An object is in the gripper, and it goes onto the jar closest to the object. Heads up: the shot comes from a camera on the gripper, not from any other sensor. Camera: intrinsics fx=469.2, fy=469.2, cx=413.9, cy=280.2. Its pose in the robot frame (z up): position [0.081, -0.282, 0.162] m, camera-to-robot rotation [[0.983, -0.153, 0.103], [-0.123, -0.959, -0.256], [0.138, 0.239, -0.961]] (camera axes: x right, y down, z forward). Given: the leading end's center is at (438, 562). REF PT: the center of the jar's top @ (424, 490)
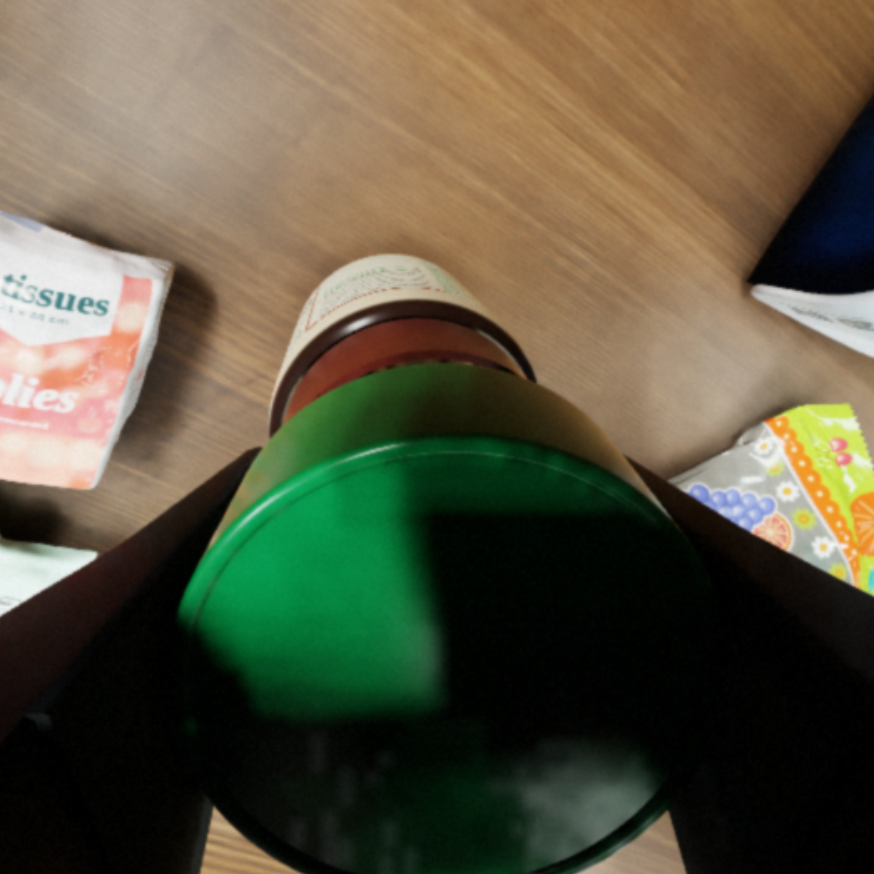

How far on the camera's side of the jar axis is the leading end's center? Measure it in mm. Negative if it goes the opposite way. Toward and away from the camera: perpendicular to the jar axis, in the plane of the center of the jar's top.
+0.4

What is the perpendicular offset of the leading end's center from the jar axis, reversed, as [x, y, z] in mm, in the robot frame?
[0.6, -0.3, 0.0]

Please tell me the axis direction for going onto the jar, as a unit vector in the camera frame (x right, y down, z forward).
[-0.14, -0.24, 0.96]

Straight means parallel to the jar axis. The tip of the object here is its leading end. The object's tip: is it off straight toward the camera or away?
Away, by 5°.

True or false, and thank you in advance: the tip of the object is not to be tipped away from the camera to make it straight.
True

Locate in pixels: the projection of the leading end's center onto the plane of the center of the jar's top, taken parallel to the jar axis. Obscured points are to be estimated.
(421, 489)

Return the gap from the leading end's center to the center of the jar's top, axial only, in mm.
17.5 mm

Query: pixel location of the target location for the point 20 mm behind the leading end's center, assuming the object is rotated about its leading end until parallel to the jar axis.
(470, 699)

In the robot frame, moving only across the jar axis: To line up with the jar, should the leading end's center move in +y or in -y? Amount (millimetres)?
-y, 0.3 mm

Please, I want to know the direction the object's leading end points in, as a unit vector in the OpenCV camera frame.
[-0.02, -0.18, 0.98]

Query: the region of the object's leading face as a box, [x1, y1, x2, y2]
[228, 363, 647, 731]

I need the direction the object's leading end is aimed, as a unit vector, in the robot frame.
[0.11, -0.08, -0.99]

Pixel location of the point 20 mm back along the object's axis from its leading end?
(449, 693)

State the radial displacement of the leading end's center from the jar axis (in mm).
0.7 mm
